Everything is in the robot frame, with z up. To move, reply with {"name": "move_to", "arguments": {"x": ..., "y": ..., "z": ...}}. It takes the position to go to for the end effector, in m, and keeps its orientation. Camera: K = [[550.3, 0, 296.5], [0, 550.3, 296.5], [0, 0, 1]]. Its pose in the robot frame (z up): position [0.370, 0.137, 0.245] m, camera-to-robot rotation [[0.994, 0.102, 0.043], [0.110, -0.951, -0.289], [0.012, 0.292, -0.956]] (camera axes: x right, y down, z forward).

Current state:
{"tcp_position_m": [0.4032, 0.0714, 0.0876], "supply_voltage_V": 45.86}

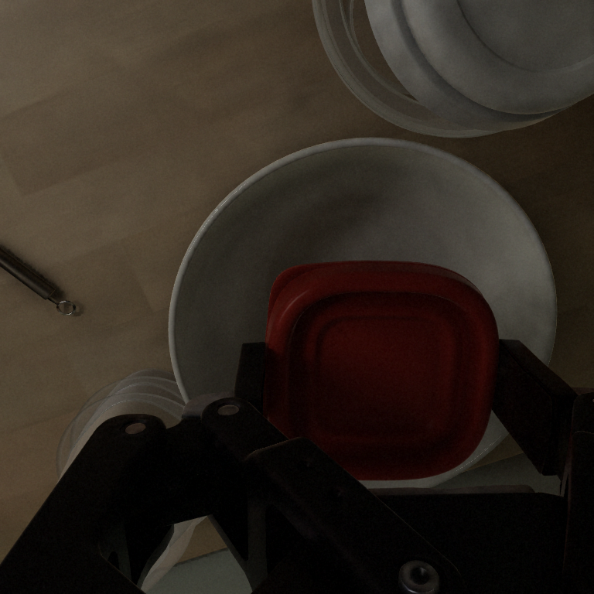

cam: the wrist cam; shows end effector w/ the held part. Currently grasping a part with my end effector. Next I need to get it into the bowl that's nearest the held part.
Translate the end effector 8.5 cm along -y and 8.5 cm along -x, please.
{"name": "move_to", "arguments": {"x": 0.3182, "y": -0.0136, "z": 0.0876}}
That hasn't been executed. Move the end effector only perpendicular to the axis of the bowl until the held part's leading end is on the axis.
{"name": "move_to", "arguments": {"x": 0.4060, "y": 0.0648, "z": 0.0876}}
